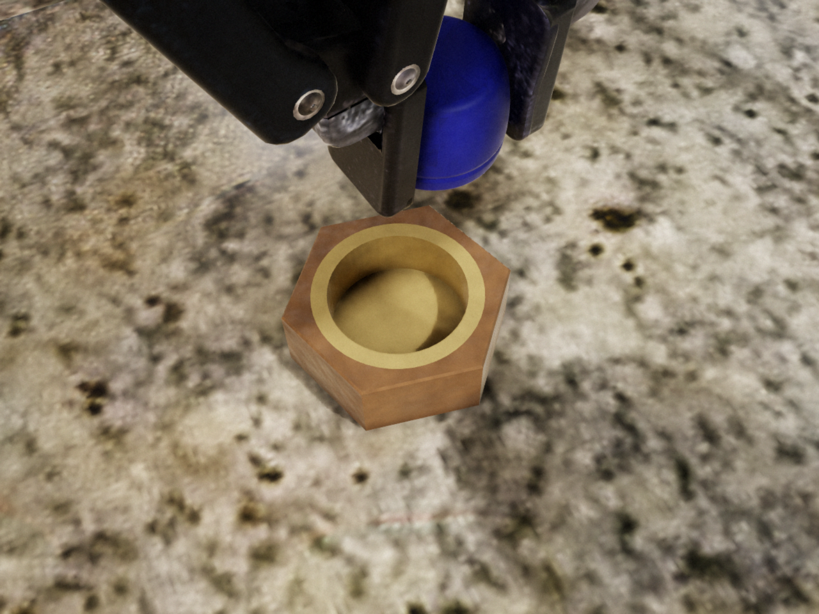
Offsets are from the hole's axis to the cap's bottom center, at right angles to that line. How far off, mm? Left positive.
-8.0 mm

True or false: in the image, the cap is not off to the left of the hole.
True

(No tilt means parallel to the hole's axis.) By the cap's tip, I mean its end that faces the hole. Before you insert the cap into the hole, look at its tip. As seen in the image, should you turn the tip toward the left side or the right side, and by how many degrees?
The right side, 2.9 degrees

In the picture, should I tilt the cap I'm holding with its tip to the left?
No

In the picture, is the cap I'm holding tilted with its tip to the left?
Yes

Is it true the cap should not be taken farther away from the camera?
Yes

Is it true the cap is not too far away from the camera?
No

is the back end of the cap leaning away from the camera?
no

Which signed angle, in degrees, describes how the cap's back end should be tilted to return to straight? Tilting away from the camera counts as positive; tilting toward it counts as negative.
+3.7°

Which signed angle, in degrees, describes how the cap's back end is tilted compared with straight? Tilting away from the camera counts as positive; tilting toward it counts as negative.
-3.7°
